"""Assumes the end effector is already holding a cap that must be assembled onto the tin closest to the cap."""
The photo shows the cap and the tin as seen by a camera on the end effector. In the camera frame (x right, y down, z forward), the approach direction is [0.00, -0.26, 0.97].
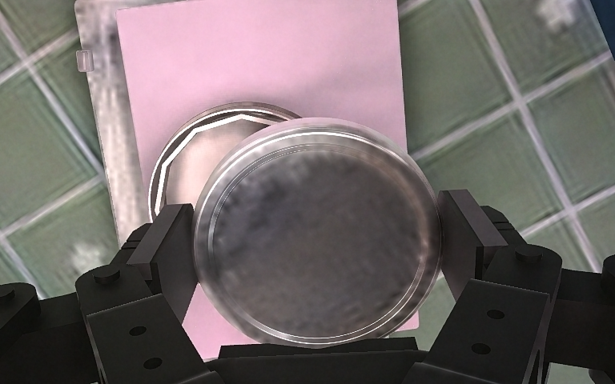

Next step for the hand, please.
Tilt the cap's tail end 4.9° to the near side, pivoting on its leading end. Shift the cap 21.7 mm left and 3.8 mm to the far side. Then push it straight on.
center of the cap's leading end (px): [317, 236]
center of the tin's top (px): [247, 207]
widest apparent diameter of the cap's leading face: 243 px
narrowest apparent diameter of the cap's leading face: 221 px
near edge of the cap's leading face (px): [338, 118]
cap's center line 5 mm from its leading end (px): [317, 243]
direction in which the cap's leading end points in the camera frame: [0.01, -0.34, 0.94]
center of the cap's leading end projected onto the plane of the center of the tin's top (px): [315, 207]
